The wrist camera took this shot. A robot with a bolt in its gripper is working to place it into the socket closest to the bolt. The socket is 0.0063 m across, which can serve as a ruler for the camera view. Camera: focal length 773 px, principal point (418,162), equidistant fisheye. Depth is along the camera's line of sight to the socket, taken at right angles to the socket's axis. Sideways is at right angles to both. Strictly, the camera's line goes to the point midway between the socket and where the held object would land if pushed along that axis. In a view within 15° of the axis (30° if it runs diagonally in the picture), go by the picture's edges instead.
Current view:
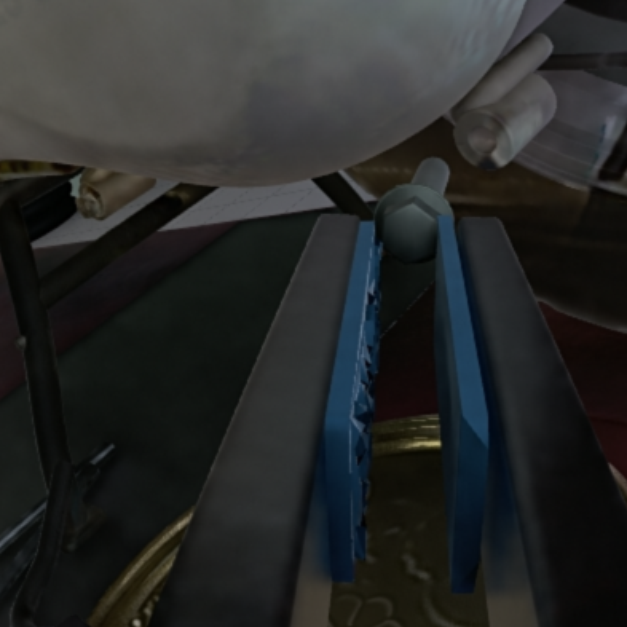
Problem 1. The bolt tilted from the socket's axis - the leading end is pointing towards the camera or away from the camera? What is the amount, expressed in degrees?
29 degrees away
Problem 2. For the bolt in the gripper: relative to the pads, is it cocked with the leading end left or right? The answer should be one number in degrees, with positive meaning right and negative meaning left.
7
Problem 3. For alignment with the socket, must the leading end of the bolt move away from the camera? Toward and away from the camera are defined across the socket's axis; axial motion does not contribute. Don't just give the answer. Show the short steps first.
Leading end at (433,171), socket at (482,141)
Gap along the axis ≈ 28.6 mm
Pushed straight in, it lands at (498,112)
Its miss has a component of 31.3 px towards the camera
Scale that way ≈ 3.63 px/mm
Offset = 31.3 / 3.63 = 8.6 mm
=> yes
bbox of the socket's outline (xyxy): [469, 127, 495, 154]
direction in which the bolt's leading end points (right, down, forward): [0.11, -0.21, 0.97]
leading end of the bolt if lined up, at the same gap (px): (417,201)
